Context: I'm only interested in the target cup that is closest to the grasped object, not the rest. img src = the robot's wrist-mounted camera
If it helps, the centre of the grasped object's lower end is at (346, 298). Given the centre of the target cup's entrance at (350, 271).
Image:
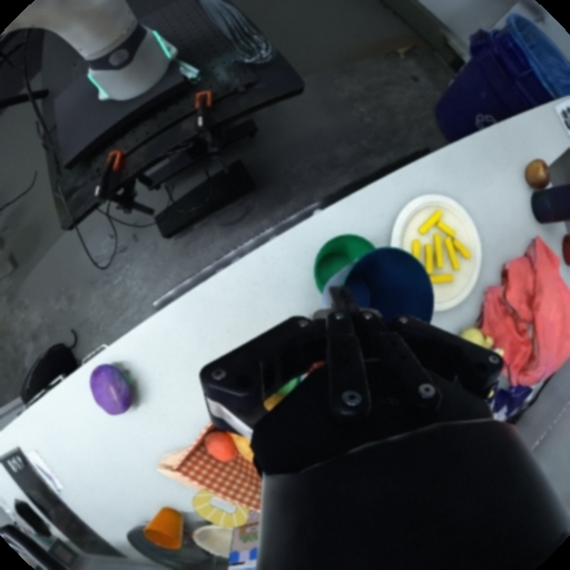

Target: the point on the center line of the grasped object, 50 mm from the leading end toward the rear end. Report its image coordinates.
(370, 301)
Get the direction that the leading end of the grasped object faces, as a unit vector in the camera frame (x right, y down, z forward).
[-0.15, 0.00, 0.99]
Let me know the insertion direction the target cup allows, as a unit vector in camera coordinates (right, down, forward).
[-0.03, -0.06, 1.00]
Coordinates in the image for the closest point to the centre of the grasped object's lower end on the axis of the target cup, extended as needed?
(356, 271)
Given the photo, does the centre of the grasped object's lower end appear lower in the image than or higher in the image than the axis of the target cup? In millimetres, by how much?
Lower, 27.9 mm
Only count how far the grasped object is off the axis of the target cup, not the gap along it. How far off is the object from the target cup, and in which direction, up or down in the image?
27.9 mm down
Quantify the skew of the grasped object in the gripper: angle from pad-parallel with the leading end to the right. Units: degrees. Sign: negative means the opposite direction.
-10
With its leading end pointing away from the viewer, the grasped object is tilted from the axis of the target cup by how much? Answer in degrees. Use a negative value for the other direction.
-6
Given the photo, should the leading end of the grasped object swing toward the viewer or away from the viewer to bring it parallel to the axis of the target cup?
Away
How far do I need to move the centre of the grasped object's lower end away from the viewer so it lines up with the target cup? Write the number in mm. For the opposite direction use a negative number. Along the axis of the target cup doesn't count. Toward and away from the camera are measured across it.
3.8
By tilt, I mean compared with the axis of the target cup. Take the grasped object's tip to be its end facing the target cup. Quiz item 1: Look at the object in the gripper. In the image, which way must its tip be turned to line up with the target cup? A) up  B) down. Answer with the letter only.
A
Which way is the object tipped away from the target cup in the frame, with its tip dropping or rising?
dropping
